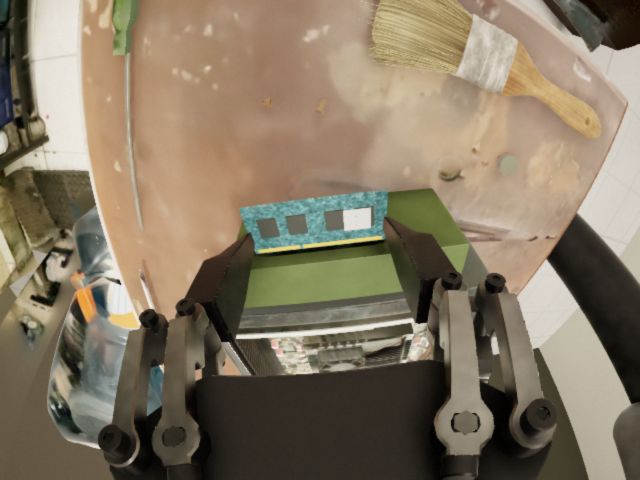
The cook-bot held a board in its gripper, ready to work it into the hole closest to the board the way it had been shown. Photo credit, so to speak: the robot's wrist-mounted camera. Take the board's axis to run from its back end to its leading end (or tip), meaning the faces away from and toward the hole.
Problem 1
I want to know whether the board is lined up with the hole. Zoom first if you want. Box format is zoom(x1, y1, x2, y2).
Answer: zoom(220, 100, 500, 380)
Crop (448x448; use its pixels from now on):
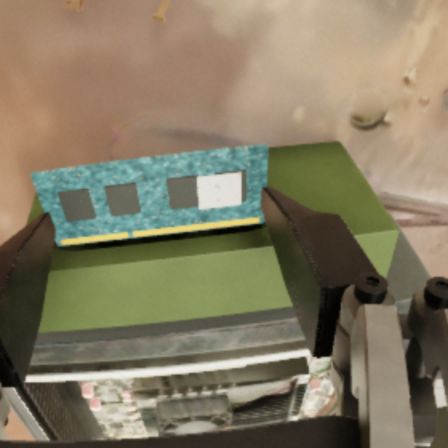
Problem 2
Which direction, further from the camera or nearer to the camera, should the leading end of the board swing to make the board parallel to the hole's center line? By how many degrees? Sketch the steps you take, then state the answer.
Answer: Leading end at [159, 233]
20 mm back along its center line: [151, 185]
If it were straight, that would be at [151, 182]
The difference has a component of 3.4 px nearer to the camera
At about 1.9 px/mm, that's 3.4 / 1.9 = 1.8 mm
Its back end leans asin(1.8 / 20) = 5° that way, so its leading end points further from the camera
Answer: 5° nearer
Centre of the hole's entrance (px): [163, 236]
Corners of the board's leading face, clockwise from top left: [57, 244], [264, 220], [264, 222], [57, 246]
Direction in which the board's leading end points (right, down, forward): [0.12, 0.71, 0.69]
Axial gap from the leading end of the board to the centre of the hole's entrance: 1.7 mm
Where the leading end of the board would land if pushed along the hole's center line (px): [160, 237]
